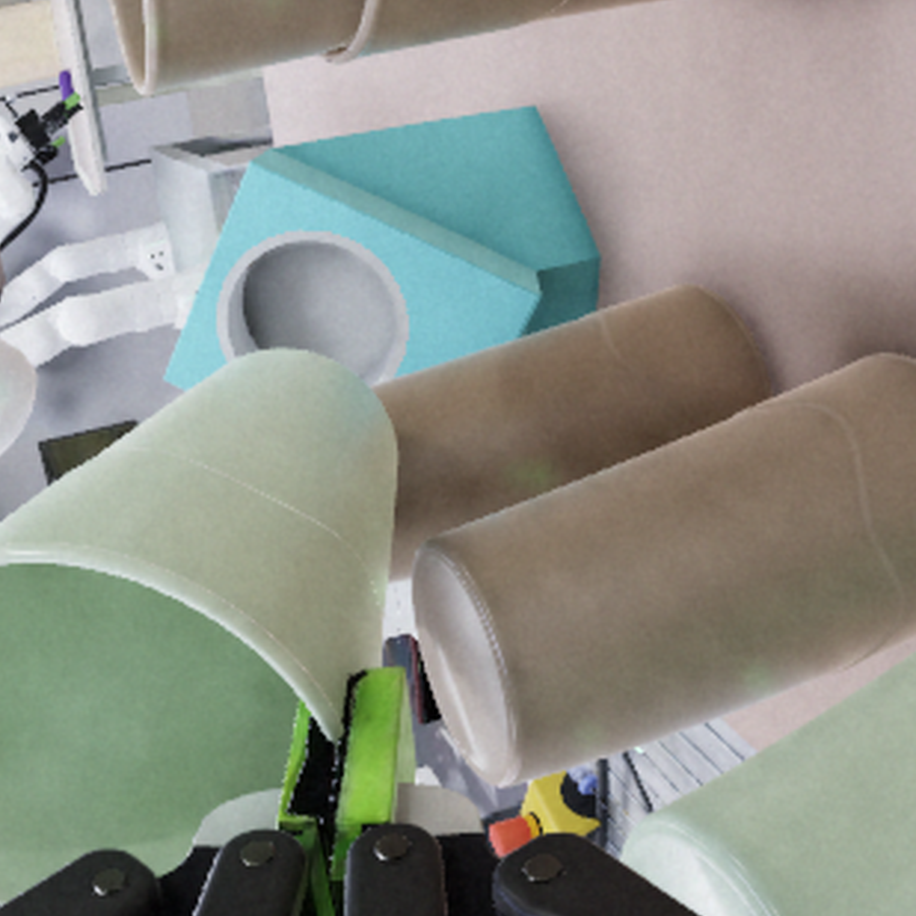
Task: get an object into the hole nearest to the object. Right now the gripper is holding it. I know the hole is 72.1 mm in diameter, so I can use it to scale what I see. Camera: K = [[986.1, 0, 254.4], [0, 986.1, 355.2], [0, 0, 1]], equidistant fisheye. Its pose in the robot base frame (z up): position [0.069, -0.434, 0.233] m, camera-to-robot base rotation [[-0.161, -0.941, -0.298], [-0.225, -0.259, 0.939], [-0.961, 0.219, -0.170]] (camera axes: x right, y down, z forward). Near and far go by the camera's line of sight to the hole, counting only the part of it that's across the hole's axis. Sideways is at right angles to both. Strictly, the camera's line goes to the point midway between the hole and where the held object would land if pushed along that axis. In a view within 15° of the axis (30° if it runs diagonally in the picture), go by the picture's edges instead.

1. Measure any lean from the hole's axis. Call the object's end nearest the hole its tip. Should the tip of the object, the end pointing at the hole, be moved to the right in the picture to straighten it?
No
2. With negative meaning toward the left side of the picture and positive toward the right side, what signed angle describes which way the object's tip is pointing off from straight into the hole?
+2°
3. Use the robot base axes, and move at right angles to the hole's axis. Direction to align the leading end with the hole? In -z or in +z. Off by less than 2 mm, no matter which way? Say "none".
+z
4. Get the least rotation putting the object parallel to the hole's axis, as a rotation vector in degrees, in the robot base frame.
[0, -2, -4]
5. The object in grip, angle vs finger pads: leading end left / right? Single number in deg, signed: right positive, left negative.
4
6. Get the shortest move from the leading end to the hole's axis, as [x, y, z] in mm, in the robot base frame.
[5.0, 5.1, 10.6]
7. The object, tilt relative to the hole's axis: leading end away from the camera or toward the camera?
away
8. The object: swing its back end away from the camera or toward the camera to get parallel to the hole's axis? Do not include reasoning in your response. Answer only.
away
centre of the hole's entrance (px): (311, 325)
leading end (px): (289, 451)
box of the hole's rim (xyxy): [227, 241, 397, 405]
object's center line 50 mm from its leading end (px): (251, 519)
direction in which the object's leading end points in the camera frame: [0.23, -0.26, 0.94]
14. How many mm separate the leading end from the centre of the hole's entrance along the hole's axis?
Can't tell exactly from this far: about 96 to 138 mm. A closer look would settle it.
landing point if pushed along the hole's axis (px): (340, 334)
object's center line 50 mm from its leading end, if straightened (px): (254, 531)
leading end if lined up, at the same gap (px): (249, 439)
